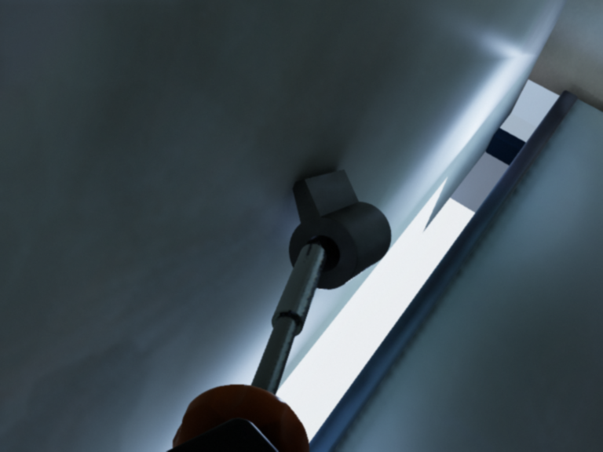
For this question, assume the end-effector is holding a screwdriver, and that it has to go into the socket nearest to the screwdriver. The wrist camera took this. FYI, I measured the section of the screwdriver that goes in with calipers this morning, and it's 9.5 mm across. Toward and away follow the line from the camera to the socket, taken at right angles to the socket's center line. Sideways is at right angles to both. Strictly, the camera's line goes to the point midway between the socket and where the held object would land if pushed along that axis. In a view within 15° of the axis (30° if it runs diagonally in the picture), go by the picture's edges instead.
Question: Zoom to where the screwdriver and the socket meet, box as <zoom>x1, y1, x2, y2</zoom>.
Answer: <zoom>250, 180, 350, 280</zoom>
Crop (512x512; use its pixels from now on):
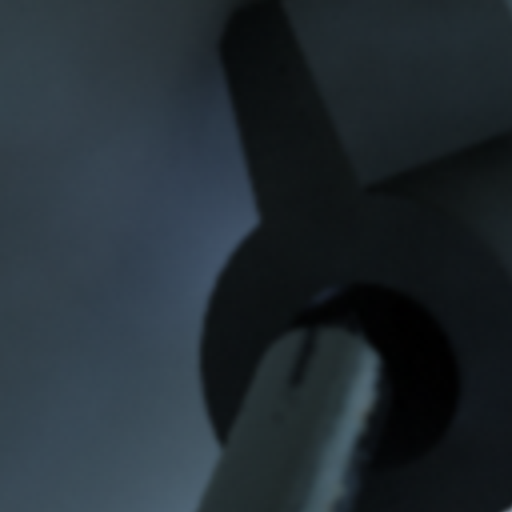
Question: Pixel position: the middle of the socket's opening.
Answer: [368, 377]
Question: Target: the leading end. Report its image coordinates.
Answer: [350, 319]
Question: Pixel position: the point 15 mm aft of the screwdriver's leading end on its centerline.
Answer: [317, 410]
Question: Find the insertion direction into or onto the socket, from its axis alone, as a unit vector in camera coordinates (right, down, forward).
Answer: [0.42, -0.17, 0.89]
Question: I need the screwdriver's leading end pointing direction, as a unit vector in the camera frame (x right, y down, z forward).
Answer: [0.17, -0.39, 0.90]
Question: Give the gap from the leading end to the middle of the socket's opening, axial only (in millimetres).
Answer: 3.4
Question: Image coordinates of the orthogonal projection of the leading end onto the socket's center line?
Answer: [350, 386]
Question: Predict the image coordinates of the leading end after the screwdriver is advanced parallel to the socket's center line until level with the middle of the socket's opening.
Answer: [369, 310]
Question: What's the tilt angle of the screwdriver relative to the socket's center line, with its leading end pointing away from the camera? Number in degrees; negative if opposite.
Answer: 7
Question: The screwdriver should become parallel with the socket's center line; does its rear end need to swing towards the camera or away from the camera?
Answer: away
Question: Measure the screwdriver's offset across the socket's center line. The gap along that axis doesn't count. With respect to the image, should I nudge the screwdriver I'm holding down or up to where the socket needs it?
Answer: down
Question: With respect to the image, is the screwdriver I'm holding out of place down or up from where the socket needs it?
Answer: up
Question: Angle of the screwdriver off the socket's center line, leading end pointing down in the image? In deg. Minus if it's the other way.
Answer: -18
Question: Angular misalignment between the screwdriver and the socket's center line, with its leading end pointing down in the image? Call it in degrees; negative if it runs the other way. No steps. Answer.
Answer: -18
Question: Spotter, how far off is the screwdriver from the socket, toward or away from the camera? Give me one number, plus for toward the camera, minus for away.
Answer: +2.4 mm
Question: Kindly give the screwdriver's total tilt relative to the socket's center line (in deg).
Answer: 19
